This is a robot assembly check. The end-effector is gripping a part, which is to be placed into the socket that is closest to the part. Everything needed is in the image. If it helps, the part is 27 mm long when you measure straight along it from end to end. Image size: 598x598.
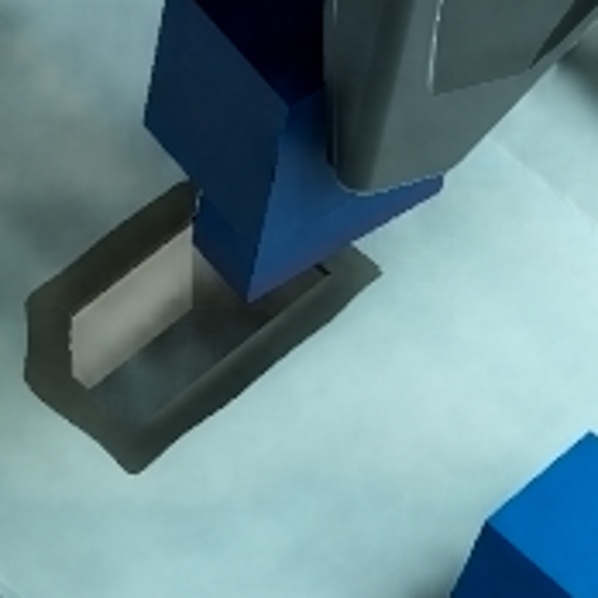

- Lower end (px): (308, 205)
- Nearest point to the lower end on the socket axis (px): (183, 207)
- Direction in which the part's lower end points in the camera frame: [-0.22, 0.54, 0.81]
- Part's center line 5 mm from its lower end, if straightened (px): (310, 162)
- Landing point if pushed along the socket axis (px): (304, 304)
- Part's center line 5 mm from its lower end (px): (317, 163)
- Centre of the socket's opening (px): (183, 306)
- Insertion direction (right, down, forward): [-0.12, 0.55, 0.83]
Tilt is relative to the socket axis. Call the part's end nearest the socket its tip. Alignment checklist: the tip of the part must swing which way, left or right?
right
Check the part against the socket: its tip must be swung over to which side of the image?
Right
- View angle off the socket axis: 33.5°
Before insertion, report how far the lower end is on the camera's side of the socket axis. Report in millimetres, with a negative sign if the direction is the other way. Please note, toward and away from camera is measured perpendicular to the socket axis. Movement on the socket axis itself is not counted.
0
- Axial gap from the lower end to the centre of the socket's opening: 12 mm
